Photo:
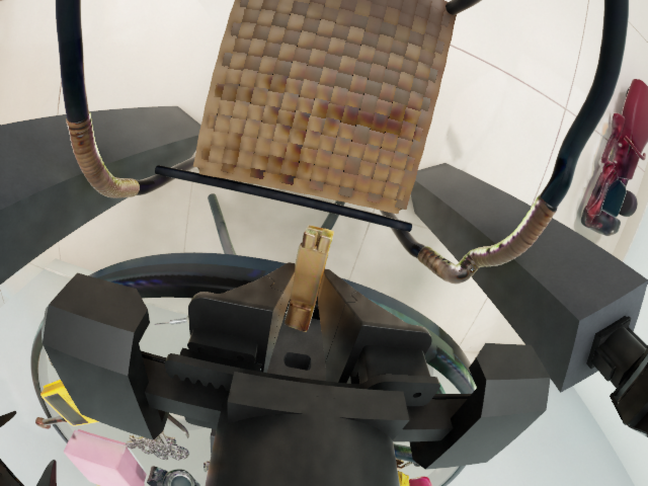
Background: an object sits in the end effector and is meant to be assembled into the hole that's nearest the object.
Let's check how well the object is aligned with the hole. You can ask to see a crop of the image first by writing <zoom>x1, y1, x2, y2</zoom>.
<zoom>170, 240, 370, 440</zoom>
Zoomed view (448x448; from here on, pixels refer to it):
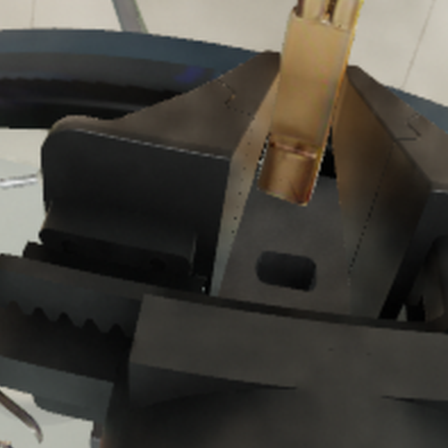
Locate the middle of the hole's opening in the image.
(286, 270)
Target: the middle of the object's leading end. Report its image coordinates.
(285, 189)
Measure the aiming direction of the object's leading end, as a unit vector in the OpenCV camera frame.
[-0.22, 0.86, 0.46]
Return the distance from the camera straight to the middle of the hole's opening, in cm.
21.9 cm
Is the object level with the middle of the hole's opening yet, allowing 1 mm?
No
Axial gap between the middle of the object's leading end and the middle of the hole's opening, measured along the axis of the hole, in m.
0.0312 m
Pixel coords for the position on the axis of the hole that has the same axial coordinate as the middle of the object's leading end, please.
(306, 190)
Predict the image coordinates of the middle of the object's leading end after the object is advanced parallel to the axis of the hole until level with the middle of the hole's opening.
(266, 269)
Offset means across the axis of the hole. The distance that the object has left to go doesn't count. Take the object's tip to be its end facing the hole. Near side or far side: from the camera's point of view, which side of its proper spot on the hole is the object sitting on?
Near side
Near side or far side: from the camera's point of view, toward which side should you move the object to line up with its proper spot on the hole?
Far side
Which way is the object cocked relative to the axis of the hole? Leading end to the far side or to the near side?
Far side
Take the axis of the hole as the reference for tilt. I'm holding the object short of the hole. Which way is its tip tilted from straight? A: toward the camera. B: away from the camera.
B
